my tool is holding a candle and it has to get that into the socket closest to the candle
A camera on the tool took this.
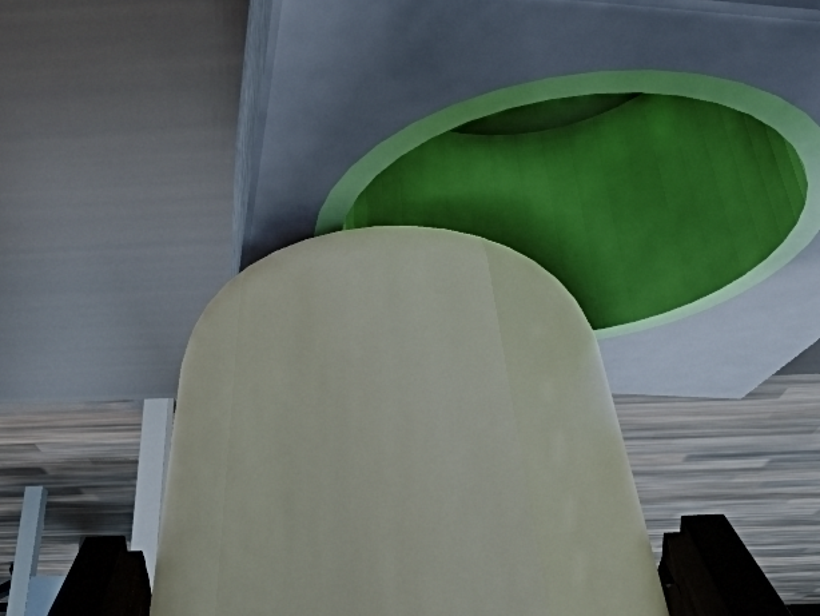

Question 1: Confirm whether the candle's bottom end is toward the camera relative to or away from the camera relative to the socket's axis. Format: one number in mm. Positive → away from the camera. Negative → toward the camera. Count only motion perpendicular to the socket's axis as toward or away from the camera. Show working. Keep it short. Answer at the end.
Leading end at (386, 361), socket at (564, 238)
Gap along the axis ≈ 7.9 mm
Pushed straight in, it lands at (383, 305)
Its miss has a component of 48.9 px away from the camera
Scale that way ≈ 3.97 px/mm
Offset = 48.9 / 3.97 = 12.3 mm
Answer: 12.3
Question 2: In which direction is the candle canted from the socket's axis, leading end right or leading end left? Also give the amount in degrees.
left, 2°
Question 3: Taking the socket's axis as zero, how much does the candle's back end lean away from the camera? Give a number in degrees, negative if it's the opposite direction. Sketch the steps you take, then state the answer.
If it were straight, the candle would be seen about 66° from end-on
It's seen about 52° from end-on
Its back end leans 66 - 52 = 14° toward the camera, so its leading end points away from the camera
Answer: -14
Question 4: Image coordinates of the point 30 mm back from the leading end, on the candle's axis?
(401, 593)
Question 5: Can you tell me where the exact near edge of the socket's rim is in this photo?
(572, 95)
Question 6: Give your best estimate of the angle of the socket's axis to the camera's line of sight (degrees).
60°
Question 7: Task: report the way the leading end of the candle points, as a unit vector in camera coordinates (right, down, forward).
[0.01, -0.70, 0.72]
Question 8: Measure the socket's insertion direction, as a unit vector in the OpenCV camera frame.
[-0.01, -0.85, 0.53]
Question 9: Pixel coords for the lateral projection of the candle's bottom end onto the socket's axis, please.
(574, 299)
